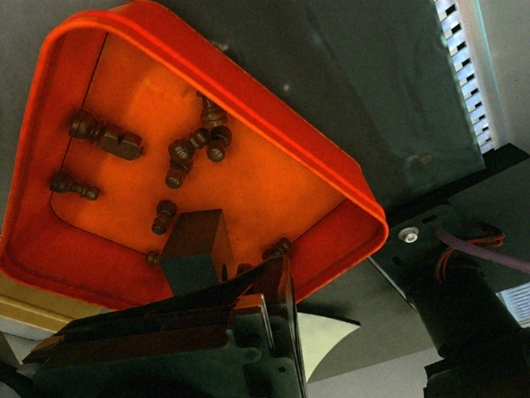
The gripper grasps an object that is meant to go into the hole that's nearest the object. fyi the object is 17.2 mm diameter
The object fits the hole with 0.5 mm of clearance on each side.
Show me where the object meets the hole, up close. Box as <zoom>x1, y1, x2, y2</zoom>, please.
<zoom>190, 220, 290, 320</zoom>
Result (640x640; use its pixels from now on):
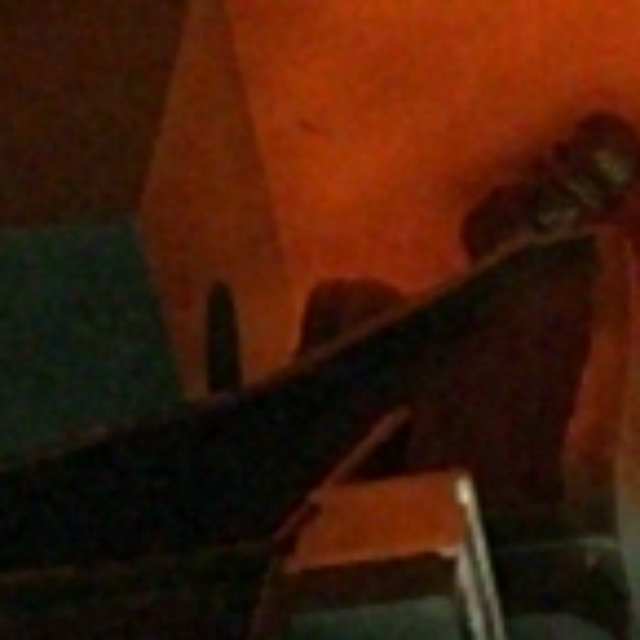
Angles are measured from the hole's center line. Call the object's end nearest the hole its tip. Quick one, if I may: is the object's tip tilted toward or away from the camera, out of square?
Away
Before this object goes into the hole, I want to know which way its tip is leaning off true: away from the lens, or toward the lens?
Away from the lens
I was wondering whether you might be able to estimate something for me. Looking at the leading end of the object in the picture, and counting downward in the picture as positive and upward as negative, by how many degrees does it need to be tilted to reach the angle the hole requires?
+3°
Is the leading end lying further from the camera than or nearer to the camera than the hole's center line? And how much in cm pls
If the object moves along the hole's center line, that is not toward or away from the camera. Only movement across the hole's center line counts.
Hard to tell from this view: somewhere between 0.30 cm nearer and 0.70 cm further. I'd look again from closer, or from another side.
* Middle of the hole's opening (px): (223, 358)
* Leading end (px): (327, 352)
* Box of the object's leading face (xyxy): [296, 275, 355, 430]
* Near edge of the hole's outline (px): (205, 359)
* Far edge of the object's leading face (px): (355, 350)
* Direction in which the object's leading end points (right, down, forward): [-0.95, 0.12, 0.29]
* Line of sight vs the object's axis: 66°
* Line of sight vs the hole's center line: 77°
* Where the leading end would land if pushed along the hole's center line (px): (223, 362)
